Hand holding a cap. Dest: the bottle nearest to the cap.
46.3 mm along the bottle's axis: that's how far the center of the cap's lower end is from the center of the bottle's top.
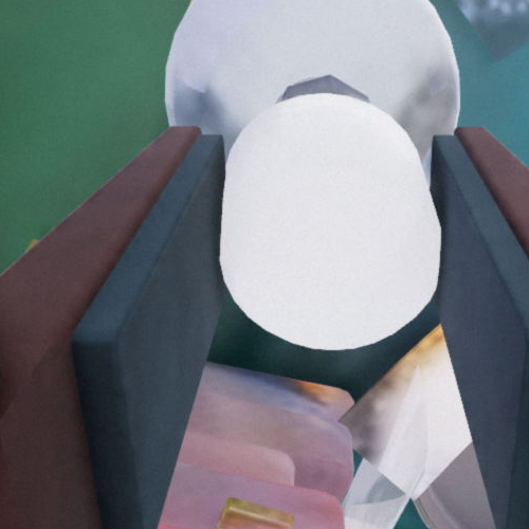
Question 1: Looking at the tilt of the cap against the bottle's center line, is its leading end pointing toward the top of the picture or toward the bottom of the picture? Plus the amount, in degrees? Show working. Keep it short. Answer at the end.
Leading end at (324, 190)
10 mm back along its center line: (325, 227)
If it were straight, that would be at (325, 210)
The difference has a component of 17.0 px toward the bottom of the picture
At about 7.48 px/mm, that's 17.0 / 7.48 = 2.3 mm
Its tail end leans asin(2.3 / 10) = 13° that way, so its leading end points toward the top of the picture
Answer: 13 degrees up

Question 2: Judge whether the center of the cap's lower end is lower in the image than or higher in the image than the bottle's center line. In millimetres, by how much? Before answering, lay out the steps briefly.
Leading end at (324, 190), bottle at (323, 147)
Gap along the axis ≈ 46.3 mm
Pushed straight on, it lands at (322, 128)
Its miss has a component of 19.3 px toward the top of the picture
Scale that way ≈ 5.24 px/mm
Offset = 19.3 / 5.24 = 3.7 mm
Answer: 3.7 mm higher

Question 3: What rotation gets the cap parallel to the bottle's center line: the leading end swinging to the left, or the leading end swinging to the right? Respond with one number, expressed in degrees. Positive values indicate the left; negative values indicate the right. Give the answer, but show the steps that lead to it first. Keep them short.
Leading end at (324, 190)
10 mm back along its center line: (325, 227)
If it were straight, that would be at (325, 210)
The difference has a component of 0.8 px to the left
At about 7.73 px/mm, that's 0.8 / 7.73 = 0.1 mm
Its tail end leans asin(0.1 / 10) = 1° that way, so its leading end points to the right
Answer: 1

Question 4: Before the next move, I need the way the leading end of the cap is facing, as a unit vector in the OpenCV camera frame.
[-0.04, -0.62, 0.79]

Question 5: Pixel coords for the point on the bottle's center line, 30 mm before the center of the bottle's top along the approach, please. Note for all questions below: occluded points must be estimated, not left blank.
(325, 187)
